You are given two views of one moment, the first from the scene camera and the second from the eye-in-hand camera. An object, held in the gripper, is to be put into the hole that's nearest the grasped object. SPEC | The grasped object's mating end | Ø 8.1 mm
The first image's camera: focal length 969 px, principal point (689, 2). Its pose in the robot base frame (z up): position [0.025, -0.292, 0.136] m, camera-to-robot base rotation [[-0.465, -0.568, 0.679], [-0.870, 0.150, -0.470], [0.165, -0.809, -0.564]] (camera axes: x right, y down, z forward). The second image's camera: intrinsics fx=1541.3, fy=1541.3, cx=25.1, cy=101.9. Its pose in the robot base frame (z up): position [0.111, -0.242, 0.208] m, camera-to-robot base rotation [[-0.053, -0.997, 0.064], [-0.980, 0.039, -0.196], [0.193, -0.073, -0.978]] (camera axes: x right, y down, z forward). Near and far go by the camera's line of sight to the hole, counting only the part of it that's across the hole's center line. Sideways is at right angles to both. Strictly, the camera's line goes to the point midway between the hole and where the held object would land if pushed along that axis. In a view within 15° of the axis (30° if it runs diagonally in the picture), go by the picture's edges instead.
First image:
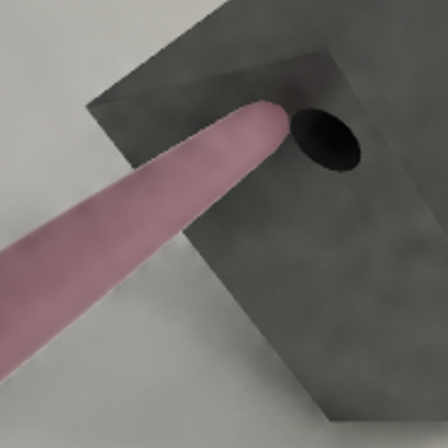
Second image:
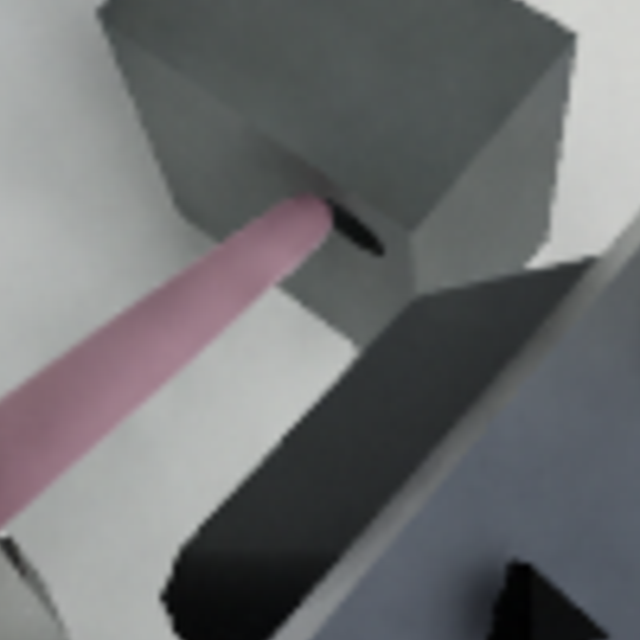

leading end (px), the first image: (280, 113)
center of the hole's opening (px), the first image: (325, 140)
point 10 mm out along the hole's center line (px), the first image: (266, 201)
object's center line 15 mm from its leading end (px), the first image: (158, 200)
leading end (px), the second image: (322, 205)
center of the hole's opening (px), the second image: (350, 226)
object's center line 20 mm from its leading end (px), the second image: (170, 326)
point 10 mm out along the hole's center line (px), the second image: (289, 299)
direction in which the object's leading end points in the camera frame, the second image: [0.79, -0.59, 0.16]
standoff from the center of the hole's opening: 1.2 mm
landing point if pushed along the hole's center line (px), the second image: (330, 196)
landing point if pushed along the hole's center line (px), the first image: (287, 106)
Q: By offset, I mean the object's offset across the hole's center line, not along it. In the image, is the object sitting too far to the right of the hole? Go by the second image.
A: No
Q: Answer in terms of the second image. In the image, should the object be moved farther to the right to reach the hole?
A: Yes
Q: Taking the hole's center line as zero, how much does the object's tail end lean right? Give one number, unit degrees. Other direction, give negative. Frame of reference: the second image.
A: -11
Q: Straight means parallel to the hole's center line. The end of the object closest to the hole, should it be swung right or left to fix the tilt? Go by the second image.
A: It should be swung left.
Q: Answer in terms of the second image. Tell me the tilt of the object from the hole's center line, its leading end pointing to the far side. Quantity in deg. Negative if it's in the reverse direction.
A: 1
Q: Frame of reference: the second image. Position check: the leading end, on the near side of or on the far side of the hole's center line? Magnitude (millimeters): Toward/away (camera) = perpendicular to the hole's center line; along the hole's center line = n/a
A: 4.2 mm to the near side
